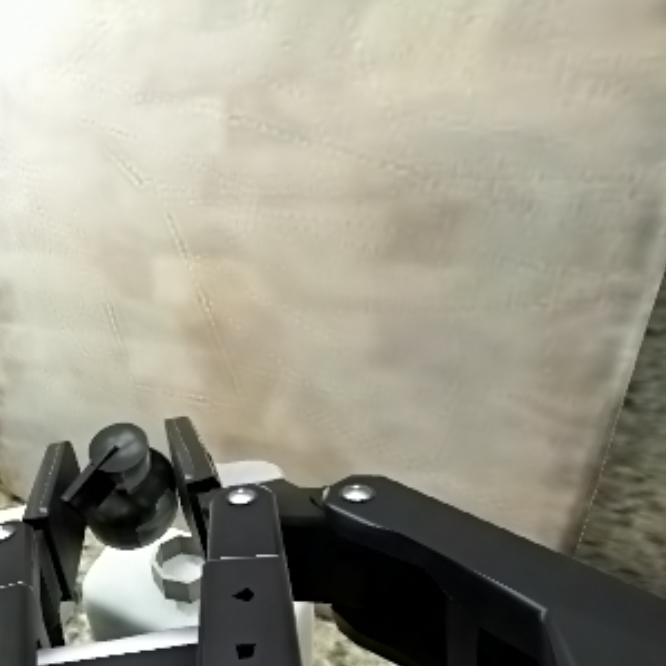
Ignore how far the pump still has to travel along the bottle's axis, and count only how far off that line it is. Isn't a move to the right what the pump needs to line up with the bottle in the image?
Yes

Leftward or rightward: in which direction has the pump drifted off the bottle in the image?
Leftward

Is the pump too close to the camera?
Yes.

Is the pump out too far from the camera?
No

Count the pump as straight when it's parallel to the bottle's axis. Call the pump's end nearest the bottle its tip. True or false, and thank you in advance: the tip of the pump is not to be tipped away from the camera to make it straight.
True

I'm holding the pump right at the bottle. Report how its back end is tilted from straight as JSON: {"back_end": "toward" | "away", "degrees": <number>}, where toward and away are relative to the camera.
{"back_end": "toward", "degrees": 18}
